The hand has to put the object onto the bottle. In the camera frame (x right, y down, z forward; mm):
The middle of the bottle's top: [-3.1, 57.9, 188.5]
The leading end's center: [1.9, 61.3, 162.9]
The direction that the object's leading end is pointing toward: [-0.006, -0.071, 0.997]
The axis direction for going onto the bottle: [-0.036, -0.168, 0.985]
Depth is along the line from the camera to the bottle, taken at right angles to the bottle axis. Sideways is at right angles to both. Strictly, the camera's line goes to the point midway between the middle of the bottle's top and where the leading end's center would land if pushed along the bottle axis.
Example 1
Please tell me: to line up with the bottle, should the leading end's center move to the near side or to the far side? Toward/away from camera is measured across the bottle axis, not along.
far side

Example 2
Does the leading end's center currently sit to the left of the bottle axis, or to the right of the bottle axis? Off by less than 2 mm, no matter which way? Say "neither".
right

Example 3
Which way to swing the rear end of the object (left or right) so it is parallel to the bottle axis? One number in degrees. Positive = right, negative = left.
1

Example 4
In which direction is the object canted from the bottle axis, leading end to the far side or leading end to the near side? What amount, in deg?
far side, 6 degrees
